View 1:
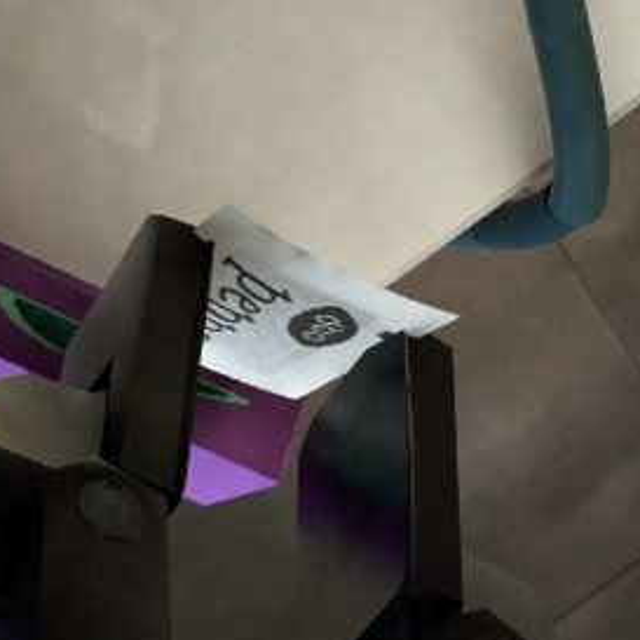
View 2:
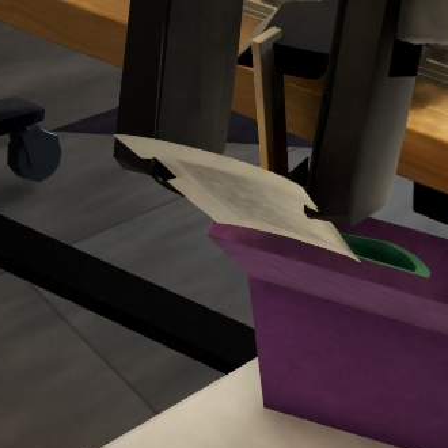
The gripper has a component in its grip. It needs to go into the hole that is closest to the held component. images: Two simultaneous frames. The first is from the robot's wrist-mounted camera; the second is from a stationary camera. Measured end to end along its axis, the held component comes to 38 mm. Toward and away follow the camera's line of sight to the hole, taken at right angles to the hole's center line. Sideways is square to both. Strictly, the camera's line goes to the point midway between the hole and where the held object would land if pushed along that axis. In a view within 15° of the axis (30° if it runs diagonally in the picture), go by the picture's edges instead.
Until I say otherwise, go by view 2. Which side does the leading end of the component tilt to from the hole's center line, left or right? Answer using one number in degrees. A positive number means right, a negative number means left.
1

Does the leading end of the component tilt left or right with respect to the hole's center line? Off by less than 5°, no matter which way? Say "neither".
neither

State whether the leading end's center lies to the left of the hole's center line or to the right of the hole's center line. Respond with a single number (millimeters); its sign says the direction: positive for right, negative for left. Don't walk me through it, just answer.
-8.5

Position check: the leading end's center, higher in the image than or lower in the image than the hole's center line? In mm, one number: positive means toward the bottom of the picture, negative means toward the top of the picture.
0.7

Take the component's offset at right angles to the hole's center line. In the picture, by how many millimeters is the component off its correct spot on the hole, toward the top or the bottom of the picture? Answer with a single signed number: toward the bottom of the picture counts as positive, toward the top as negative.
+0.7 mm

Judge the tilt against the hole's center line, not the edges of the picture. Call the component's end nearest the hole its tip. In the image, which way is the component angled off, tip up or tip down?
Tip up

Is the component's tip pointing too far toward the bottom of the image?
No
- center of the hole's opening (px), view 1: (119, 360)
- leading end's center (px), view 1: (196, 358)
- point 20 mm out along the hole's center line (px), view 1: (181, 325)
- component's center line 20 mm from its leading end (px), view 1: (268, 314)
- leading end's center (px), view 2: (290, 240)
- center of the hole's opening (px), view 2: (342, 240)
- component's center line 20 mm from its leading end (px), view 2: (252, 201)
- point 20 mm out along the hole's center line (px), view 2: (316, 195)
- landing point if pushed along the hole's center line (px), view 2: (294, 245)
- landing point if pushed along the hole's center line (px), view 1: (188, 362)

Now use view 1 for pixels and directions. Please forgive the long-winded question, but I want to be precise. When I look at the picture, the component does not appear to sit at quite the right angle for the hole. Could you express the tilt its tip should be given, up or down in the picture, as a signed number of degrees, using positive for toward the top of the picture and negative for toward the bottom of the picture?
+2°

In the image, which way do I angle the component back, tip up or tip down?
Tip up
